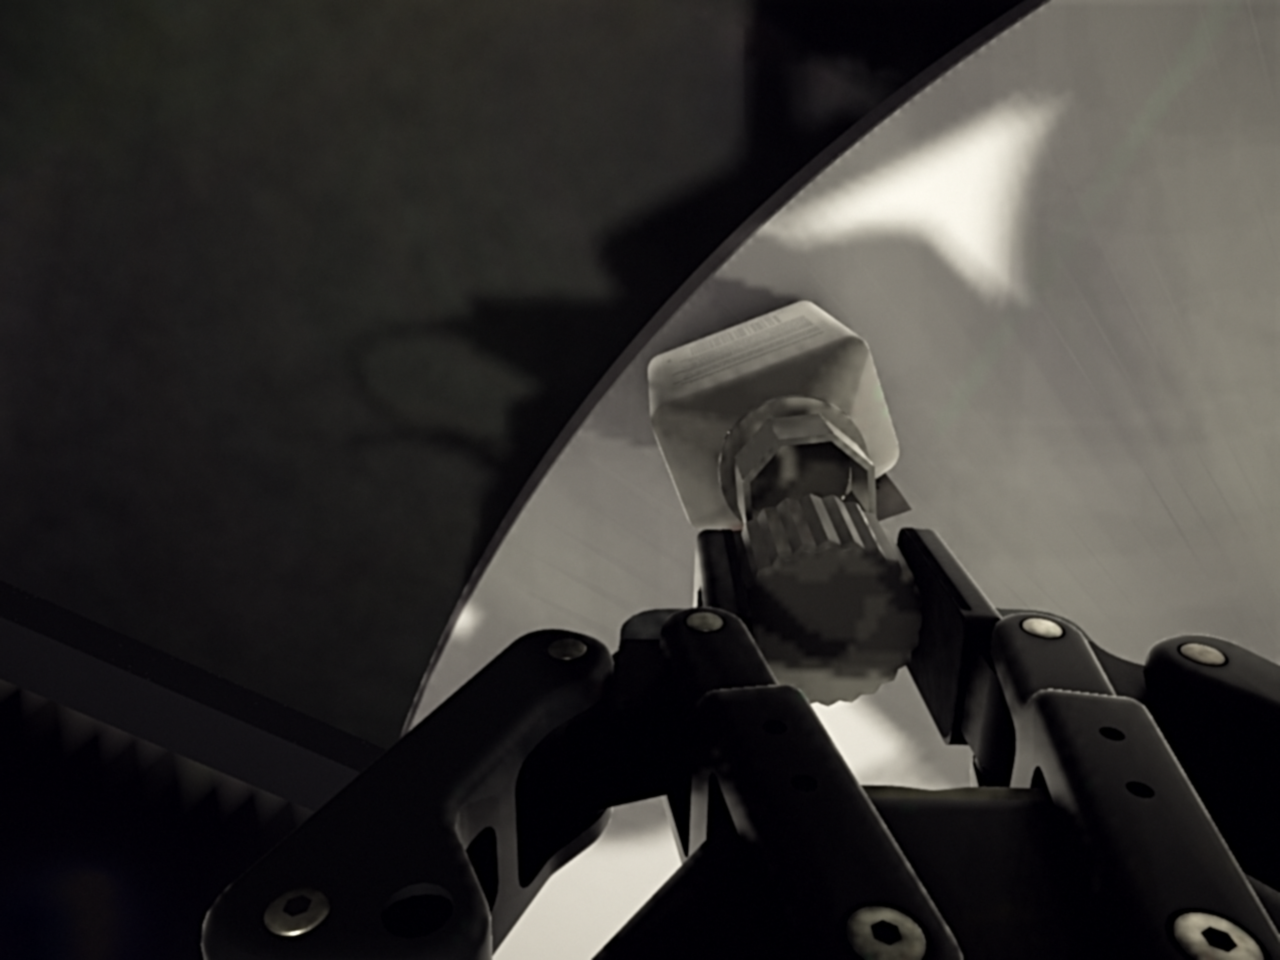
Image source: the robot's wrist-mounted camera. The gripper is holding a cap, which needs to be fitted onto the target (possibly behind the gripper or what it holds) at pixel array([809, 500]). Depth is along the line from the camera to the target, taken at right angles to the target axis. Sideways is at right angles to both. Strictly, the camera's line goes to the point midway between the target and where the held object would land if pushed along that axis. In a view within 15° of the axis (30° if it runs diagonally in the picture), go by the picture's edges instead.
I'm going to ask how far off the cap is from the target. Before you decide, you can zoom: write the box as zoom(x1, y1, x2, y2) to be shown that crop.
zoom(610, 380, 950, 720)
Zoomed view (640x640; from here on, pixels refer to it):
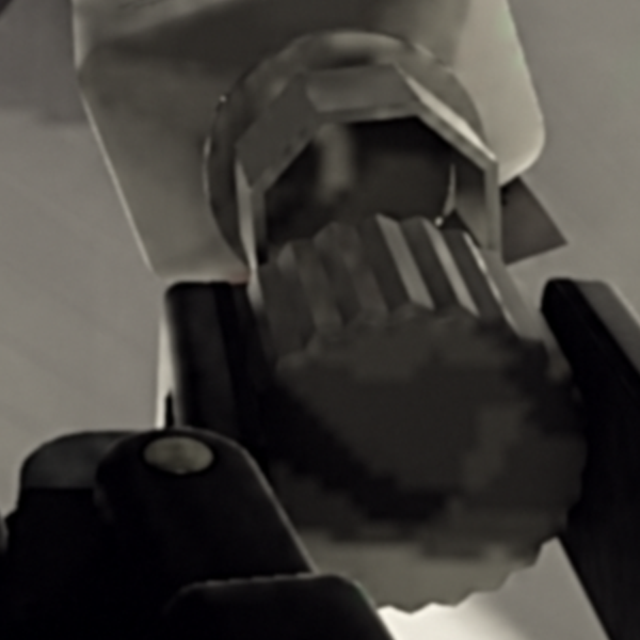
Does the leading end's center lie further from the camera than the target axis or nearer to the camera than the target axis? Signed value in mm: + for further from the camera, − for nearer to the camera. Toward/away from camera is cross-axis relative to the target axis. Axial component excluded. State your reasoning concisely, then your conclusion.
Leading end at [375, 367], target at [376, 226]
Gap along the axis ≈ 12.3 mm
Pushed straight on, it lands at [354, 319]
Its miss has a component of 75.5 px further from the camera
Scale that way ≈ 8.82 px/mm
Offset = 75.5 / 8.82 = 8.6 mm
Answer: 8.6
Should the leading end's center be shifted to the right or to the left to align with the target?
right
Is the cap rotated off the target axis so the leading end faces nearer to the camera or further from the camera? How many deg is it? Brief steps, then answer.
If it were straight, the cap would be seen about 26° from end-on
It's seen about 30° from end-on
Its back end leans 30 - 26 = 4° further from the camera, so its leading end points nearer to the camera
Answer: nearer, 4°
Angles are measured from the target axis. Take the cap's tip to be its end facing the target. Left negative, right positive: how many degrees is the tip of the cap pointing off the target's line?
2°
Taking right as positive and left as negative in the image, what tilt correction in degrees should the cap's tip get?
-2°
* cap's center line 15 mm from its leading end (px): [404, 446]
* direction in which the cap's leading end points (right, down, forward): [0.00, -0.38, 0.92]
